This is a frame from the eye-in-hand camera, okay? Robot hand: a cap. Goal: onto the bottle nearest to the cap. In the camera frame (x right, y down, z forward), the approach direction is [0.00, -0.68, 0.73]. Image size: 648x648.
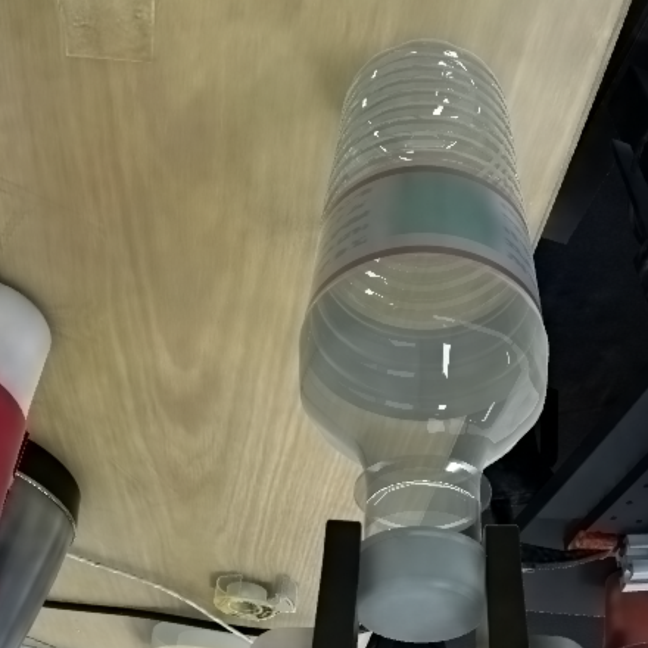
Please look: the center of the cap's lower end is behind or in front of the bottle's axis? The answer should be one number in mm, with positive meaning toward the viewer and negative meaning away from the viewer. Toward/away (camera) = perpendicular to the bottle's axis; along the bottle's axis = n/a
0.3
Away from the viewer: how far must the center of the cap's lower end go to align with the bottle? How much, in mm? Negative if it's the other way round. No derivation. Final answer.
0.3
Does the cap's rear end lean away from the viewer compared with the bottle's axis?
no
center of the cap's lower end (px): [420, 564]
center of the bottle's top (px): [422, 511]
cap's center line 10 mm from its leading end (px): [419, 605]
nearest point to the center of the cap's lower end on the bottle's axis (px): [422, 565]
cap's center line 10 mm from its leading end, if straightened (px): [420, 607]
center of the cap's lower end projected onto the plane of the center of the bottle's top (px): [420, 510]
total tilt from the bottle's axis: 6°
